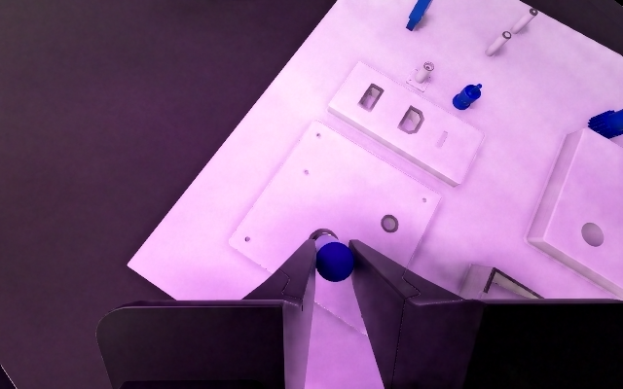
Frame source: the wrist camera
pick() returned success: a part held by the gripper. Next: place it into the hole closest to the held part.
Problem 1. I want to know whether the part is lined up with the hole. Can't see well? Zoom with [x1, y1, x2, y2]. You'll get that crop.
[280, 200, 380, 300]
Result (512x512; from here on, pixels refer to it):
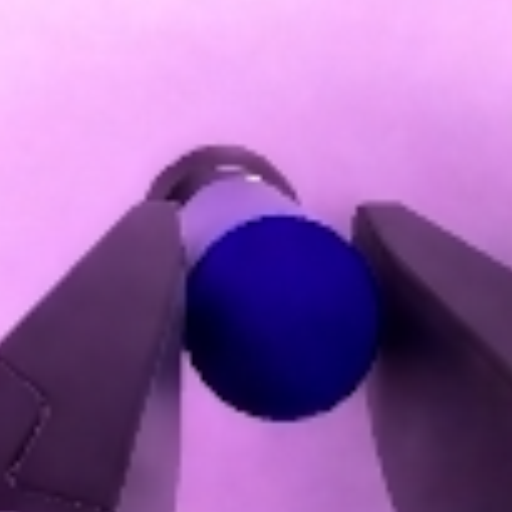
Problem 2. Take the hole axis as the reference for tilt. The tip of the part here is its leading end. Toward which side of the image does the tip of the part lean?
Right
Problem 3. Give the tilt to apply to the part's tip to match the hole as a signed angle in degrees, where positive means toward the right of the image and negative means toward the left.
-3.3°
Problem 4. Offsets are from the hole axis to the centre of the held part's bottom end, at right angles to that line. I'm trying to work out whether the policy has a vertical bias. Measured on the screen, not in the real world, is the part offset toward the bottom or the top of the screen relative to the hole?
Bottom
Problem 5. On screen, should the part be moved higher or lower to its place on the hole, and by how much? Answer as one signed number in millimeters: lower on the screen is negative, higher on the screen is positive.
+1.6 mm
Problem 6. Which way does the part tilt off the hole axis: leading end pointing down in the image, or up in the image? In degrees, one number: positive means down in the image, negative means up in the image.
-5.9
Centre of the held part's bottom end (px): (239,244)
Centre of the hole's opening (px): (221,231)
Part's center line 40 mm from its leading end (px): (271,299)
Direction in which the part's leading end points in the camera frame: [-0.01, 0.11, 0.99]
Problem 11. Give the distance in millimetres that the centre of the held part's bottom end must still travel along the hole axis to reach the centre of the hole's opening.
Unclear when looking along the axis: roughly 3 to 20 mm. A side view would settle it.
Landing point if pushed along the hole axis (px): (226,243)
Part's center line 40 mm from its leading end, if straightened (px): (297,250)
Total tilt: 6.7 degrees
